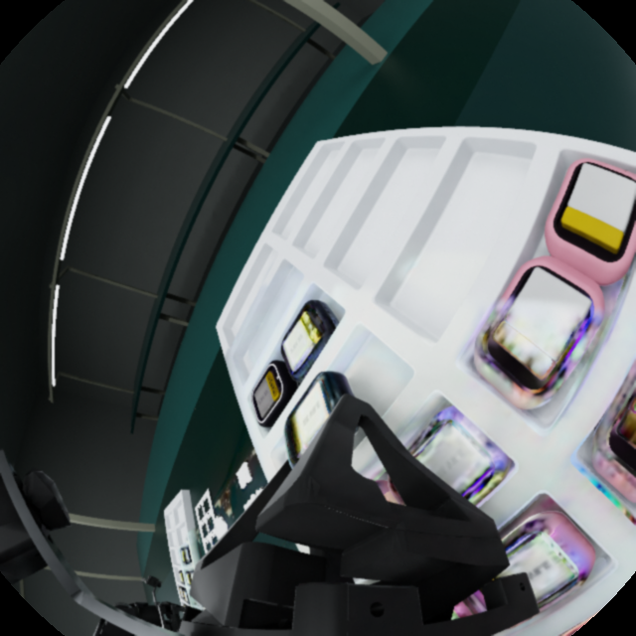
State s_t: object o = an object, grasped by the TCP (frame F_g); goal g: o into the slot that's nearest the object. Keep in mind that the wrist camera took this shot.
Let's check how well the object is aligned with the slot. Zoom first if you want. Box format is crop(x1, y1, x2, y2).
crop(170, 246, 560, 636)
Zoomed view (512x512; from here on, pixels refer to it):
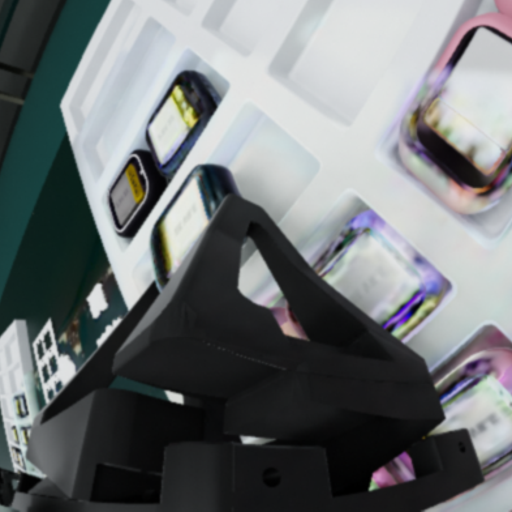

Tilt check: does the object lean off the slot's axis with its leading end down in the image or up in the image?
Down

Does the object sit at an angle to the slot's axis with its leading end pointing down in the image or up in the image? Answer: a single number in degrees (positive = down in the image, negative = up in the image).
11

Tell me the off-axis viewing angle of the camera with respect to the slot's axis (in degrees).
49 degrees

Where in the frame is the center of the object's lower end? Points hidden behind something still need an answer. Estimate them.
[206, 236]

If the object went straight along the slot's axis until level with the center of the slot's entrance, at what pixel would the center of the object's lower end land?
[217, 236]

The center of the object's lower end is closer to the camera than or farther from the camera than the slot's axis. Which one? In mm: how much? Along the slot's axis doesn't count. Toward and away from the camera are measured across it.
Closer, 9.0 mm

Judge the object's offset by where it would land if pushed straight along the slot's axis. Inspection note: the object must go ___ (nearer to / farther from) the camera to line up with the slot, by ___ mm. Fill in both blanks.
Farther from, 9.0 mm

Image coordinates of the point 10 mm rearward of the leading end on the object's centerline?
[185, 230]

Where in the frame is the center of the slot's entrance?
[202, 237]

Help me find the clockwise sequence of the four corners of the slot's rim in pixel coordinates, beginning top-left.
[248, 93], [323, 167], [161, 348], [129, 272]

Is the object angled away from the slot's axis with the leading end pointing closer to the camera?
Yes

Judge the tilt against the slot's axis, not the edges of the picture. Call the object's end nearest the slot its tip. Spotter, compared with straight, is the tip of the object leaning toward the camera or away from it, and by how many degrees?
Toward the camera, 9°
